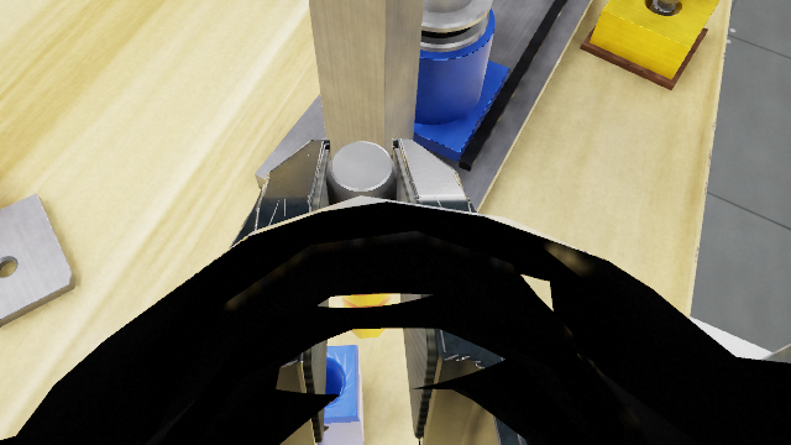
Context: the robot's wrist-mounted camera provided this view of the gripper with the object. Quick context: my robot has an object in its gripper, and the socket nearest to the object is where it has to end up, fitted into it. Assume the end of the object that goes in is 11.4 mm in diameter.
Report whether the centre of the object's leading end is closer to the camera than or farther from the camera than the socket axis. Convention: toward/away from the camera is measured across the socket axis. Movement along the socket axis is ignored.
farther
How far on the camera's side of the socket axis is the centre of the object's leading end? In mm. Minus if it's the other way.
-4
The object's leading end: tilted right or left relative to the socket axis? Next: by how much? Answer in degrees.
0 degrees
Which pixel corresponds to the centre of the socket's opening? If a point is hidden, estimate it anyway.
[319, 381]
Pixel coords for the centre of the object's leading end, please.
[367, 317]
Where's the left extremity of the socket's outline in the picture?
[295, 386]
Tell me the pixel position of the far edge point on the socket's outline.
[316, 357]
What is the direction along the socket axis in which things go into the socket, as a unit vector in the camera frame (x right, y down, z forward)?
[-0.02, 0.51, 0.86]
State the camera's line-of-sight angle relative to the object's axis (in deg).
22
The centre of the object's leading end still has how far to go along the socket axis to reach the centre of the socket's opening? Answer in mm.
35 mm
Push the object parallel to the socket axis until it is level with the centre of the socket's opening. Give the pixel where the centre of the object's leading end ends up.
[369, 357]
